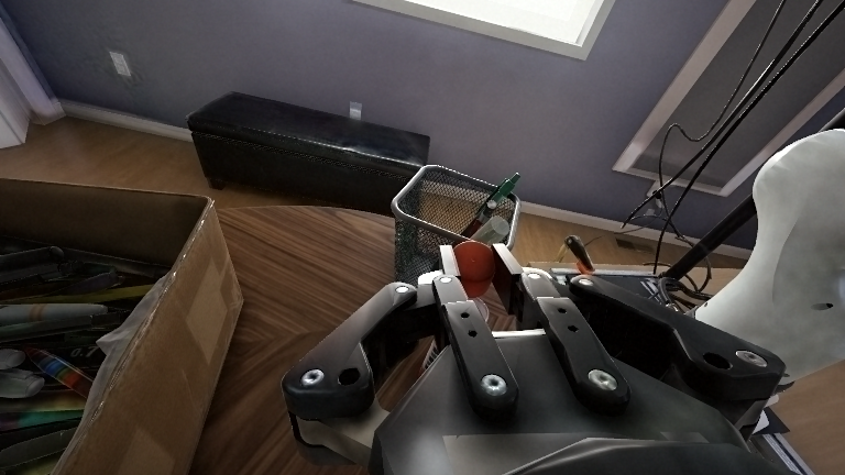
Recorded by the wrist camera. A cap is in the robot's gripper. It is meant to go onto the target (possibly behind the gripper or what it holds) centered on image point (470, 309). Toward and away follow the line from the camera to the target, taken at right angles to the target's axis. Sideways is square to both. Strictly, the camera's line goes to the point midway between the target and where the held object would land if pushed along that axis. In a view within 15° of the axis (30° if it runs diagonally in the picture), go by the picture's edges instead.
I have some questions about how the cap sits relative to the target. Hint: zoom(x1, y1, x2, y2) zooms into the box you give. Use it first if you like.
zoom(390, 220, 540, 370)
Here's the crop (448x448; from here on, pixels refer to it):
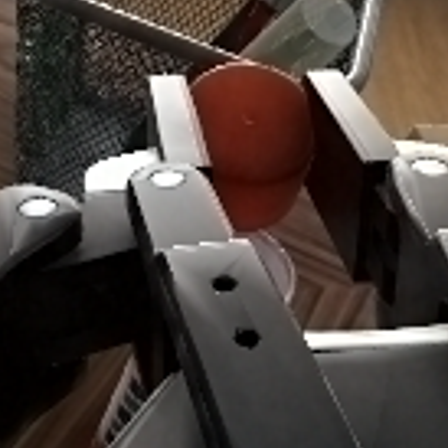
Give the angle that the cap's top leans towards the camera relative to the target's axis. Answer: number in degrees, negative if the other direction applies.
17.9
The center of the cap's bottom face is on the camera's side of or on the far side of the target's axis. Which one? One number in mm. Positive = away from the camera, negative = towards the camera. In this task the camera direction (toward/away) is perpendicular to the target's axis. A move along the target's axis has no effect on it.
4
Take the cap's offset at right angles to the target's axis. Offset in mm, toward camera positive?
-4 mm
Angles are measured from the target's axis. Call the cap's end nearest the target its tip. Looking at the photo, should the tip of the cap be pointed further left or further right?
It should be pointed further left.
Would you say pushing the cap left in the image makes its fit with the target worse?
Yes
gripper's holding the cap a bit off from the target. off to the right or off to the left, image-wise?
to the left
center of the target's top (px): (242, 265)
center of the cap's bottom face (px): (234, 173)
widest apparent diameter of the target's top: 115 px
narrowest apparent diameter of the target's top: 84 px
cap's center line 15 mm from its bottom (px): (244, 135)
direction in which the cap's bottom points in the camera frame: [0.00, 0.57, 0.82]
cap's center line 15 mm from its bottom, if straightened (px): (259, 121)
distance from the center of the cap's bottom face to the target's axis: 10 mm
